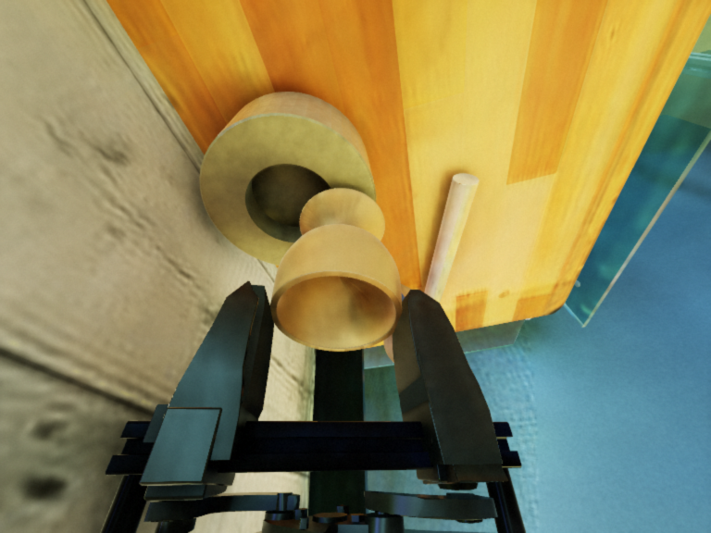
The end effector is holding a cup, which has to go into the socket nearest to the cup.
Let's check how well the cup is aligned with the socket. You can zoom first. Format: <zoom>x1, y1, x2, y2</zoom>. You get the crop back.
<zoom>220, 100, 500, 380</zoom>
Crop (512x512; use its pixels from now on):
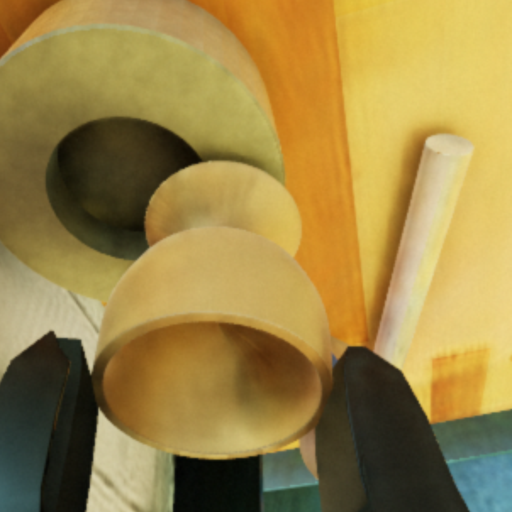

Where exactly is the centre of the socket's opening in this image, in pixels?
(131, 196)

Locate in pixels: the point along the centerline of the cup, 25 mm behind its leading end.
(220, 287)

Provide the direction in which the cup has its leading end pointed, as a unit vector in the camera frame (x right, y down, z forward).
[0.00, -0.68, 0.73]

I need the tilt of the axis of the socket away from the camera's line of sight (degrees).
33

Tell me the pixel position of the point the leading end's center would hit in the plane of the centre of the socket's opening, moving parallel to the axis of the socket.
(223, 222)

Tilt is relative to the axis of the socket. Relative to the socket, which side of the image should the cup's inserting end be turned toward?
Left

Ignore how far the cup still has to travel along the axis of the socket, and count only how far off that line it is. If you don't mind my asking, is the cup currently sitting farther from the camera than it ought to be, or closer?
farther

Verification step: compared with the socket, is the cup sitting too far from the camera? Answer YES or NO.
YES

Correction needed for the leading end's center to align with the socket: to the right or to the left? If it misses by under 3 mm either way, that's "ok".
left
